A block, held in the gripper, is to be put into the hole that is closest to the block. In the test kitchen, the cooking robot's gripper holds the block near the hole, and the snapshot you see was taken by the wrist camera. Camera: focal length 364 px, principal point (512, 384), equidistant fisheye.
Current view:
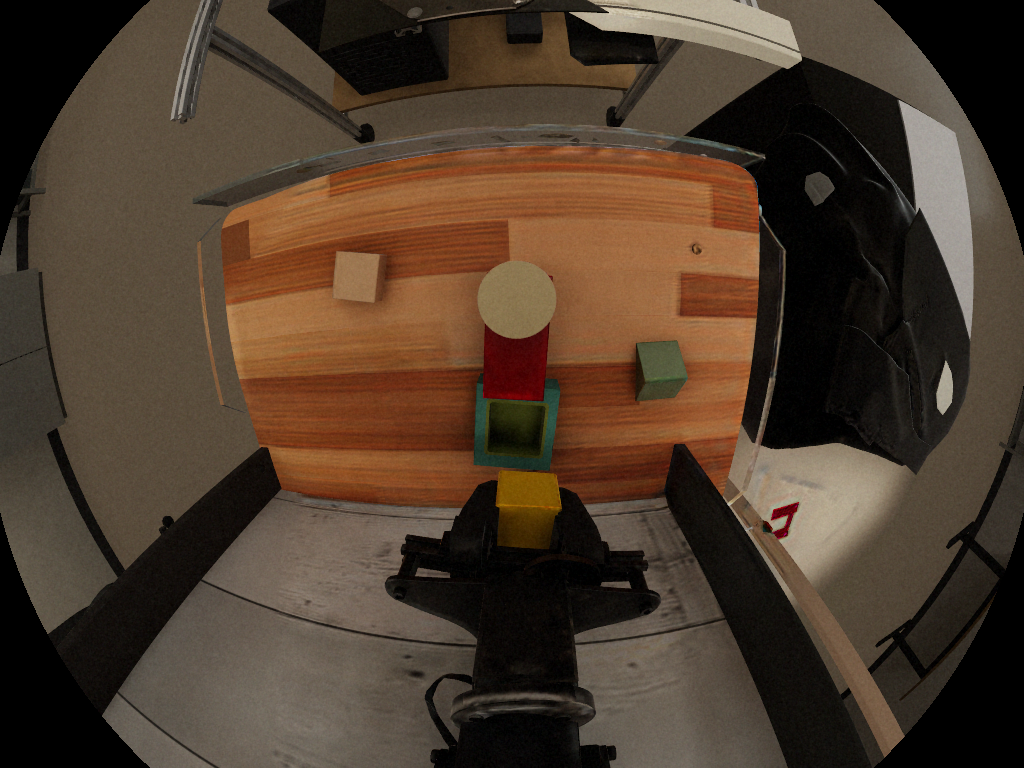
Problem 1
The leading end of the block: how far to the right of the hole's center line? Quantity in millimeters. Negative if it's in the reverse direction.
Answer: 5.9
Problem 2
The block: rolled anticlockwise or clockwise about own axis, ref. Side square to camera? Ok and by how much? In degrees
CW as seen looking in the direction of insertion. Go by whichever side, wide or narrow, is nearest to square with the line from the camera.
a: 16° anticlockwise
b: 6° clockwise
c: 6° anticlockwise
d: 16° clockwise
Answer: b
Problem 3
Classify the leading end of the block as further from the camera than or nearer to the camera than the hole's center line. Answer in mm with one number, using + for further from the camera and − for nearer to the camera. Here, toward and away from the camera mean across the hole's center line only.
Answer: 16.0
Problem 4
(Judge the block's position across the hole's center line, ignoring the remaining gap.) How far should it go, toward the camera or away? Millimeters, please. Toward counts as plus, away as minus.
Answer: +16.0 mm
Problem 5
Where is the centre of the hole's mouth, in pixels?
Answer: (515, 429)
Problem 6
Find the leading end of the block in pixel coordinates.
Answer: (525, 494)
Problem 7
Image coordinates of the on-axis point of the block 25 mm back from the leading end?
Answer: (526, 526)
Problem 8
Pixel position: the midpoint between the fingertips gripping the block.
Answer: (526, 502)
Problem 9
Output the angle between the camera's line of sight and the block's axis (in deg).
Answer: 36°
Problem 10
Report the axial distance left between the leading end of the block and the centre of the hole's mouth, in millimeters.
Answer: 45.2 mm
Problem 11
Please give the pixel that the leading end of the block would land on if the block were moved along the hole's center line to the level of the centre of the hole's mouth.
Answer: (525, 452)
